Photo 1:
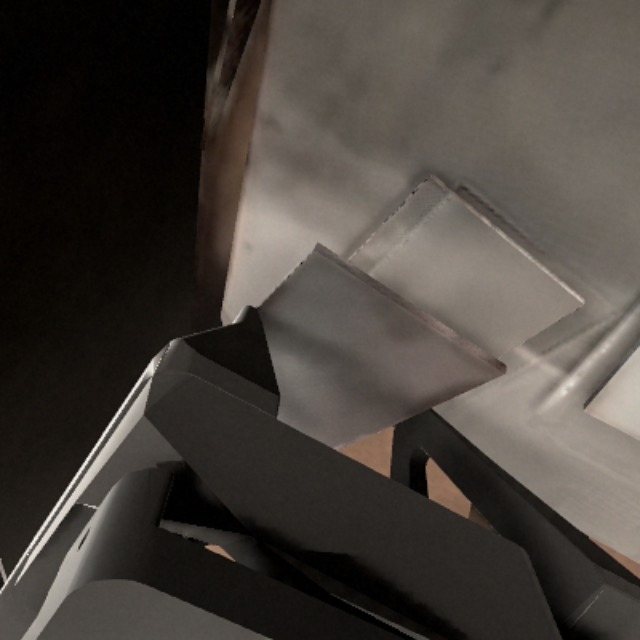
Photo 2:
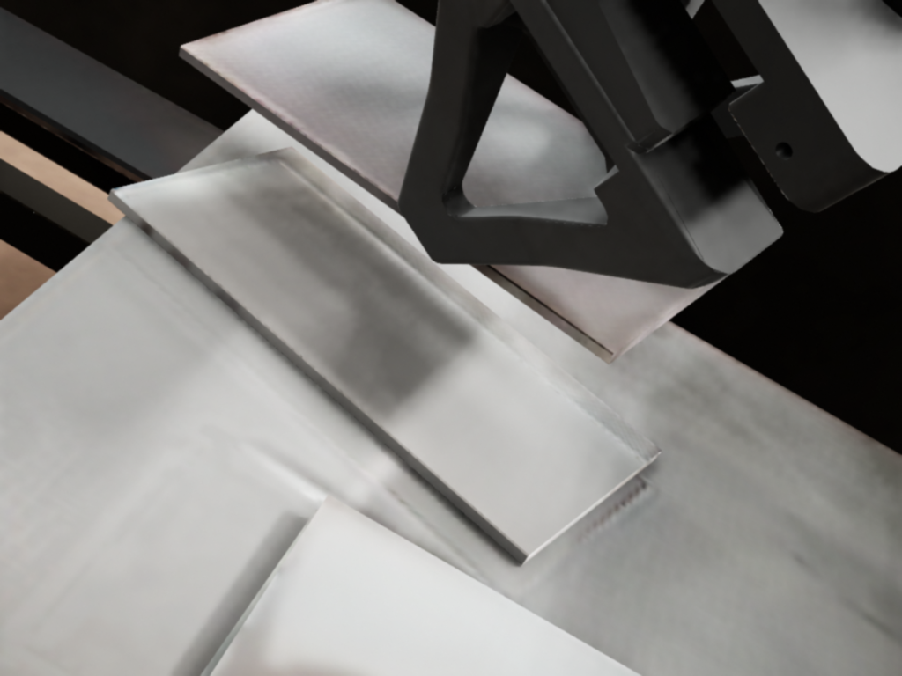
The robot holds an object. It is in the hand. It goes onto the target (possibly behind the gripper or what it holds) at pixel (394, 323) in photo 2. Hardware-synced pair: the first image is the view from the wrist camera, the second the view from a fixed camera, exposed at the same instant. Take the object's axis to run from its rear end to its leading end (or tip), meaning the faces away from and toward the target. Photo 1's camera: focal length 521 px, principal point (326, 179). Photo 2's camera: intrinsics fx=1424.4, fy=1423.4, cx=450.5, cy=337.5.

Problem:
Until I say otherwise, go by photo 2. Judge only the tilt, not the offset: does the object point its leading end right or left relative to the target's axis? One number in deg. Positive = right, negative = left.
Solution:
9

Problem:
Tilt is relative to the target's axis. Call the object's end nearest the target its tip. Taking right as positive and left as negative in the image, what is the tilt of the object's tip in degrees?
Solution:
9°

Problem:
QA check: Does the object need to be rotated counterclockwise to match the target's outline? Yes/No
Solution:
Yes

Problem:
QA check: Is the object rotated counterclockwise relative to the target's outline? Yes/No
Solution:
No

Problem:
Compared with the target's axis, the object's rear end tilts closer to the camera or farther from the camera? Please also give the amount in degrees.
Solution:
9° closer

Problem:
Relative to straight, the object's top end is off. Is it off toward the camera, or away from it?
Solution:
toward

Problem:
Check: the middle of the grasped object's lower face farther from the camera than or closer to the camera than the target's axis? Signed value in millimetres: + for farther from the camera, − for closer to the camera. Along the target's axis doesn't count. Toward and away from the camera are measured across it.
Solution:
19

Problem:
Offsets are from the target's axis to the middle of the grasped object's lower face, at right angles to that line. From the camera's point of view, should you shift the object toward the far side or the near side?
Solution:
The near side

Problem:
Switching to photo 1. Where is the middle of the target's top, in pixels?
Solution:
(398, 327)

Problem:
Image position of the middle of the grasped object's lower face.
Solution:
(312, 376)

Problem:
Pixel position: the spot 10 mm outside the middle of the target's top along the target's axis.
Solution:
(390, 345)

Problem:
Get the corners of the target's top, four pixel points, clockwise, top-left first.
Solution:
(428, 175), (586, 305), (377, 435), (269, 342)

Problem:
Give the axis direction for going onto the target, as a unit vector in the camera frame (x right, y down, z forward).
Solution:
[0.41, -0.43, 0.80]

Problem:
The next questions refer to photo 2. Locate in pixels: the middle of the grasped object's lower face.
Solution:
(471, 154)

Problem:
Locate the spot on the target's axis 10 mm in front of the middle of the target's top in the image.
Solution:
(414, 287)

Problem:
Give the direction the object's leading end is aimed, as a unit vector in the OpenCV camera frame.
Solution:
[-0.25, 0.73, 0.63]

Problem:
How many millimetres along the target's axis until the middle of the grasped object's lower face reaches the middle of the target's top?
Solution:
34 mm

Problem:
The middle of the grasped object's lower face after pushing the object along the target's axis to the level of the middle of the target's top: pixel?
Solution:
(404, 278)

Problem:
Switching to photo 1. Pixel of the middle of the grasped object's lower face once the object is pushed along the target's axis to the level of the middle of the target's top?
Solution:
(351, 310)

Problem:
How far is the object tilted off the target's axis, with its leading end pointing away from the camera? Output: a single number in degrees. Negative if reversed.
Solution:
-8

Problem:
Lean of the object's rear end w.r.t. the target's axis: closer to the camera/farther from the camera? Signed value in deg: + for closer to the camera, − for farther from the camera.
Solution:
-8

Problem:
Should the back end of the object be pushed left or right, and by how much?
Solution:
Left, 9°

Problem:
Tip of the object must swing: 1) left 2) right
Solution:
2
